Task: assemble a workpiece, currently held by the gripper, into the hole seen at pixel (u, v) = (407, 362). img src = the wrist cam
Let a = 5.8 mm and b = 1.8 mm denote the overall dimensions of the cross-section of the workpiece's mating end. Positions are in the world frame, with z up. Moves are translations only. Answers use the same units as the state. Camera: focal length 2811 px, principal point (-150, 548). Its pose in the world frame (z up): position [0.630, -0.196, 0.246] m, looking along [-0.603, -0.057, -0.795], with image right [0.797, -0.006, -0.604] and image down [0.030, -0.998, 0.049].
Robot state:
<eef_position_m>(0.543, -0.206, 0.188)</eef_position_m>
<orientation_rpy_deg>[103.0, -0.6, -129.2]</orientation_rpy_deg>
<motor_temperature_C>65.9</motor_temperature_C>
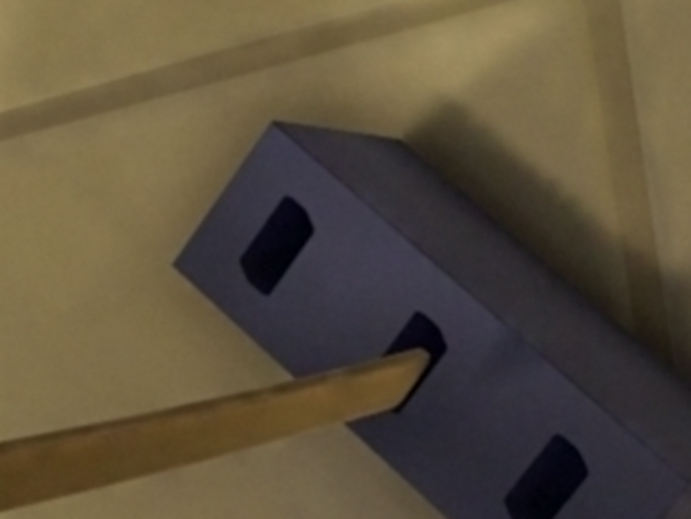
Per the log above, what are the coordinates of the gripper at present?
(0.543, -0.206, 0.188)
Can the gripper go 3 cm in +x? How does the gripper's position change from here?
(0.030, 0.000, 0.000)
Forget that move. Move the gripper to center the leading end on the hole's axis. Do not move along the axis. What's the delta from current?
(-0.006, 0.001, 0.000)
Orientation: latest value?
[103.0, -0.6, -129.2]
